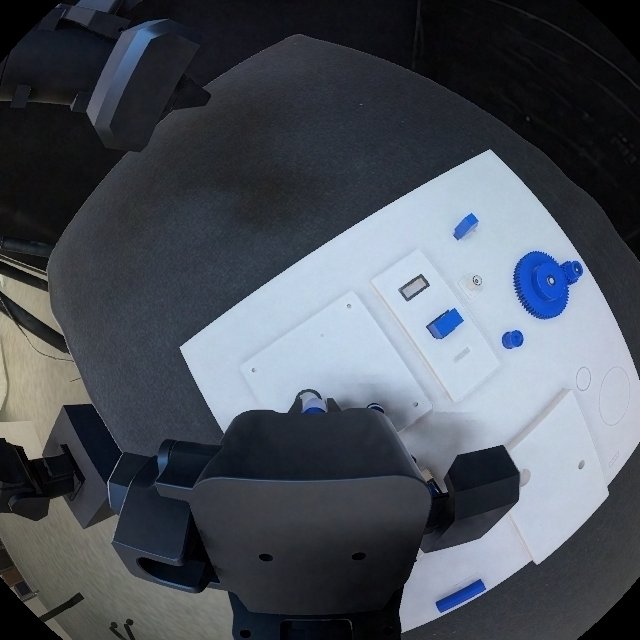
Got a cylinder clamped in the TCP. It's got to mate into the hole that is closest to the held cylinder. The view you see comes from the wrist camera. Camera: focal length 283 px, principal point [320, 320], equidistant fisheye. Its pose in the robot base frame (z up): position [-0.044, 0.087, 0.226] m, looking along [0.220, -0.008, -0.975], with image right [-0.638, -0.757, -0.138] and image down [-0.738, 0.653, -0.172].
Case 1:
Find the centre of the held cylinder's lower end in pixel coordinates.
[315, 408]
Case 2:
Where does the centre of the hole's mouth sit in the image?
[308, 403]
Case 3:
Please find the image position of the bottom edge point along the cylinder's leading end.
[315, 419]
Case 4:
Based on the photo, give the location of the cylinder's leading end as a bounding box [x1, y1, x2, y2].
[304, 397, 326, 419]
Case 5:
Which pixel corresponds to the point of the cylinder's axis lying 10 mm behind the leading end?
[315, 410]
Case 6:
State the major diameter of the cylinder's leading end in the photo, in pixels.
22 px
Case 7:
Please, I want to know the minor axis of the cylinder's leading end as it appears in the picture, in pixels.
21 px
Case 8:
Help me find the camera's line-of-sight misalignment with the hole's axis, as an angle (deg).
12.3°
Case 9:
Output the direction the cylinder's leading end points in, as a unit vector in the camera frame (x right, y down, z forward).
[-0.01, 0.17, 0.99]
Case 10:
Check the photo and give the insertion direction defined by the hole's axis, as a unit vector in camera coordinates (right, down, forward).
[0.14, 0.17, 0.98]
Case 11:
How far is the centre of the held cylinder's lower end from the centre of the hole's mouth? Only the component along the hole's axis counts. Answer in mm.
Unclear when looking along the axis: roughly 0 to 15 mm. A side view would settle it.
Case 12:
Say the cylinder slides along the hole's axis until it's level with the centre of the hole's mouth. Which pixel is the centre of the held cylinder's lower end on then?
[316, 407]
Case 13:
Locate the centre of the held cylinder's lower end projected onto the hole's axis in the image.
[307, 404]
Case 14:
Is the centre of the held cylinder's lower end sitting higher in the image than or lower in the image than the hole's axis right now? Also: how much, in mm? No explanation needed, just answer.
lower, 3 mm
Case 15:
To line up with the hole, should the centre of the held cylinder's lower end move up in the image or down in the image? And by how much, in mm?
up, 3 mm
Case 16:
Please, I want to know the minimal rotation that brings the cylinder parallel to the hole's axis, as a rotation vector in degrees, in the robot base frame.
[-6, 6, 0]
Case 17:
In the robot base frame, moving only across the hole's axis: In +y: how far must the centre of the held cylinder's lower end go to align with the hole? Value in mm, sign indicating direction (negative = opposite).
2
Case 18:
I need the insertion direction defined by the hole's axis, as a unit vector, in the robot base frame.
[0.00, 0.00, -1.00]
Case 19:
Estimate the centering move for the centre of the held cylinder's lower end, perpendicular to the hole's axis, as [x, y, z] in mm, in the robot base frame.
[6.2, 2.5, 0.0]
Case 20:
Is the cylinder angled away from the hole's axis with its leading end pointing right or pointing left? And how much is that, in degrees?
left, 8.3°
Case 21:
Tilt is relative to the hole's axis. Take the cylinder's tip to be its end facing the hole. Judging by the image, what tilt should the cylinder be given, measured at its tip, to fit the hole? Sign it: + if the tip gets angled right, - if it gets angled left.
8.3°
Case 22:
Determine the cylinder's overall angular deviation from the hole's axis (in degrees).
8.3°
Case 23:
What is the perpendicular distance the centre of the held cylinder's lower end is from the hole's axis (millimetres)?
7 mm
